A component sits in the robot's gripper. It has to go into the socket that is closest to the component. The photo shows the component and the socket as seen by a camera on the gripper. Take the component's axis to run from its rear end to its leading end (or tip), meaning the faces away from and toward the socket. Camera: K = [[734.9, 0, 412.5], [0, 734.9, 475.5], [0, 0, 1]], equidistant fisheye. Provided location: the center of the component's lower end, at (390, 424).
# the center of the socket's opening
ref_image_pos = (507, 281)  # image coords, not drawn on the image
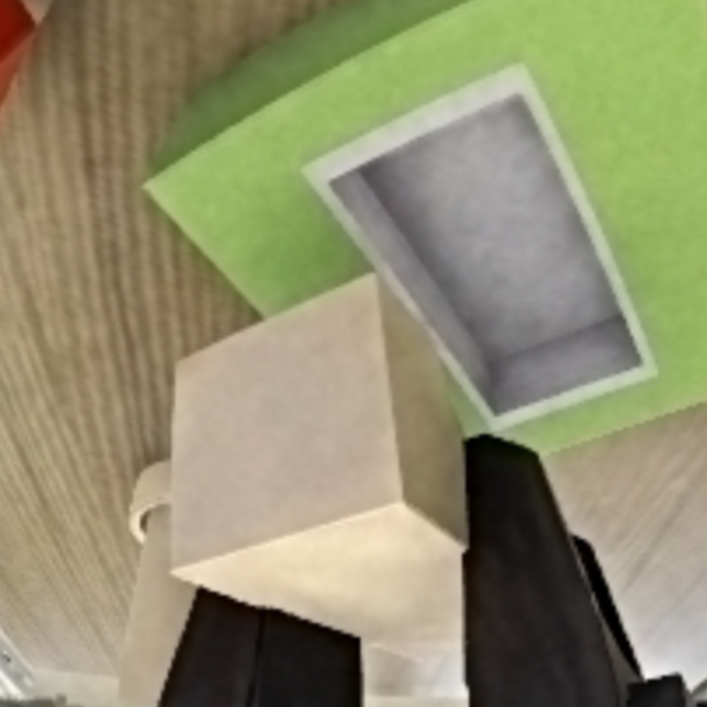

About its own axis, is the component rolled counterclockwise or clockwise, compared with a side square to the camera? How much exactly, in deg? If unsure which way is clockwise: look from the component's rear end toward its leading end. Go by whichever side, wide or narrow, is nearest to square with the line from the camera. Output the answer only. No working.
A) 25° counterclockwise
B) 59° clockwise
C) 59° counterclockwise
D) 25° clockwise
A
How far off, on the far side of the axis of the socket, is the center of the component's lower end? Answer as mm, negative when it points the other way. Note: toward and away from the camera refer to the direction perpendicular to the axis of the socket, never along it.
-2.8
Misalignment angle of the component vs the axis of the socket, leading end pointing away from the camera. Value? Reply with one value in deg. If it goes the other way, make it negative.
-10
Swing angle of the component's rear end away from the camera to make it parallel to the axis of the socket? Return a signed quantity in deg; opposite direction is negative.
-10
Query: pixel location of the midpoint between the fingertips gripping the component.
(400, 508)
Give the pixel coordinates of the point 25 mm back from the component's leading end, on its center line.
(407, 583)
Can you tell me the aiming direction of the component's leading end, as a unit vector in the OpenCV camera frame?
[-0.11, -0.89, 0.44]
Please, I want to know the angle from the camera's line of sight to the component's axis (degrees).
60°
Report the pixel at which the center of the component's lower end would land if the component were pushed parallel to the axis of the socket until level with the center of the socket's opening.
(390, 279)
